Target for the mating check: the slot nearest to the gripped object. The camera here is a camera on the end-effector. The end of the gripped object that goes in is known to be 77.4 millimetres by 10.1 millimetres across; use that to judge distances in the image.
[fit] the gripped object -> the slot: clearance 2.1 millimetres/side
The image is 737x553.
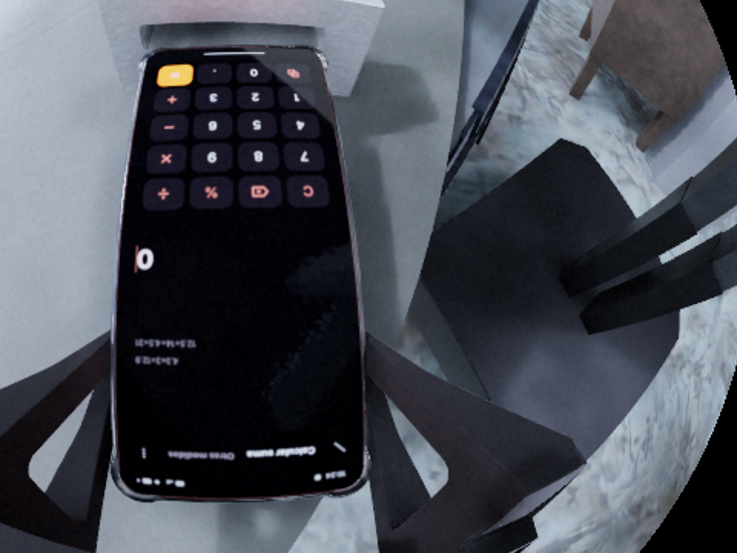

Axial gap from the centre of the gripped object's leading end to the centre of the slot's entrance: 8.5 mm
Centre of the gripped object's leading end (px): (233, 49)
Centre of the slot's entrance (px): (232, 35)
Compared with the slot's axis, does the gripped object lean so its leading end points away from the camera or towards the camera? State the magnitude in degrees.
4° towards
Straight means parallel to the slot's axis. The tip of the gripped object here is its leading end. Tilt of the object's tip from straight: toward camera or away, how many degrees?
Toward, 4°
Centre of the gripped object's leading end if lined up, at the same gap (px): (233, 46)
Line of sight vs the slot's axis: 35°
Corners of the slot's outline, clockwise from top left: (137, 25), (327, 28), (320, 52), (142, 50)
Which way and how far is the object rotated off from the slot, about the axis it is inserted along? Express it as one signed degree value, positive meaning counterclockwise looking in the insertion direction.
+3°
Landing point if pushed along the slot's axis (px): (233, 38)
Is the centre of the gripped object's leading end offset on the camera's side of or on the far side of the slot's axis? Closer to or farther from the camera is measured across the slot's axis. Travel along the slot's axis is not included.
Far side
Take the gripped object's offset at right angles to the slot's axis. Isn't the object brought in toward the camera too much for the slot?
No
